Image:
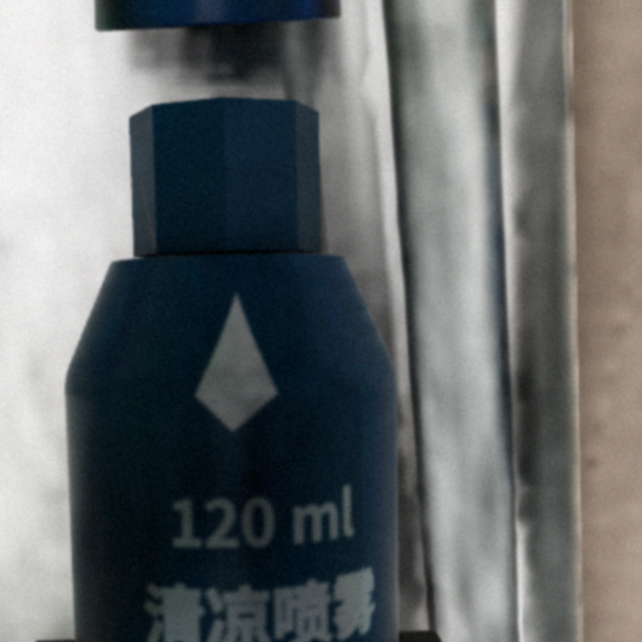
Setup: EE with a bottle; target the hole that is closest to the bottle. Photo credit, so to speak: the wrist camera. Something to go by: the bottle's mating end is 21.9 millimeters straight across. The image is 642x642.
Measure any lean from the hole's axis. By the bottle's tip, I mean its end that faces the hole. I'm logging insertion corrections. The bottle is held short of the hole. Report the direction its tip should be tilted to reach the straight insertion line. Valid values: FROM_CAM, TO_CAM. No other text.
TO_CAM

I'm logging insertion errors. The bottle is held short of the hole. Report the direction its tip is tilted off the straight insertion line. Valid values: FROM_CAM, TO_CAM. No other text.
FROM_CAM

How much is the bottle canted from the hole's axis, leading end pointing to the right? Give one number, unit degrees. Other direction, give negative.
1

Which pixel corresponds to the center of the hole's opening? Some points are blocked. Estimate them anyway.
(218, 25)

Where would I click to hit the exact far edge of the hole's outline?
(218, 25)

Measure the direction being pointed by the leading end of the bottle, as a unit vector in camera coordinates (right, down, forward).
[-0.02, -0.99, -0.11]

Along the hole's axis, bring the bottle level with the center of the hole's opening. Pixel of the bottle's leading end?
(219, 25)

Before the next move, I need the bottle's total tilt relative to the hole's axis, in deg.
14 degrees
